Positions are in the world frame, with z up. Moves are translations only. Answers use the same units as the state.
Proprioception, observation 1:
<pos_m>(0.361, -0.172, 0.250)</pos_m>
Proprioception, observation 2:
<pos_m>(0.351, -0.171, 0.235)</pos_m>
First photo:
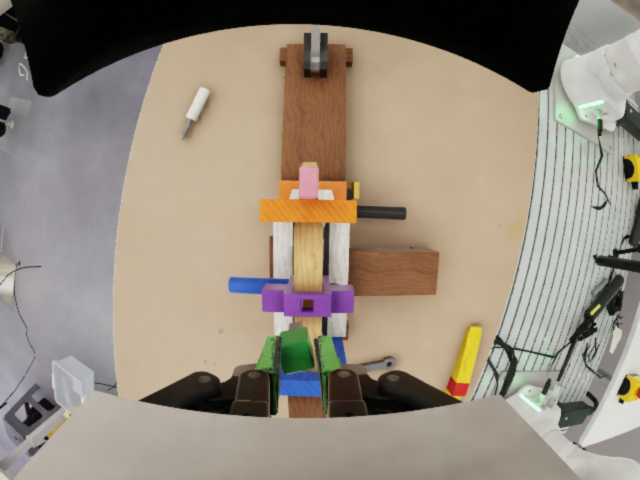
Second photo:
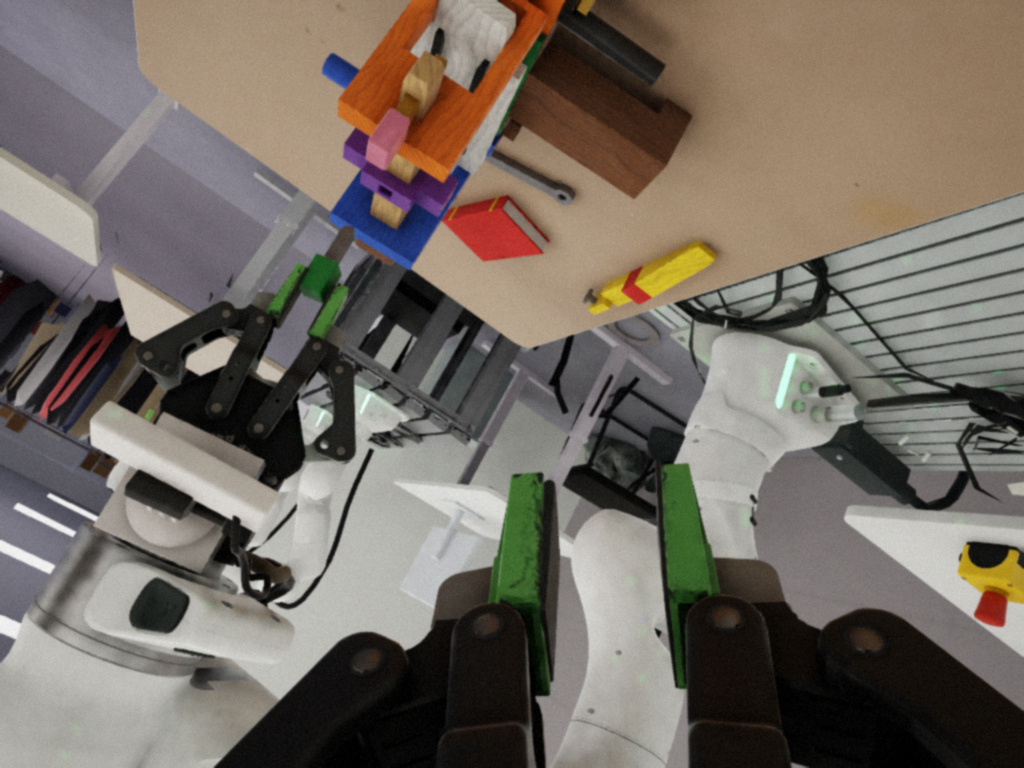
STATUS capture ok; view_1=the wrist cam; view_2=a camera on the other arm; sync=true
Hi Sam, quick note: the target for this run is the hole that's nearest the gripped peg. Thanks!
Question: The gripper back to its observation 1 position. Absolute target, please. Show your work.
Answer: Now at (0.351, -0.171, 0.235)
Move by (0.010, -0.001, 0.015)
x: 0.351 + 0.010 = 0.361
y: -0.171 - 0.001 = -0.172
z: 0.235 + 0.015 = 0.250
Answer: (0.361, -0.172, 0.250)
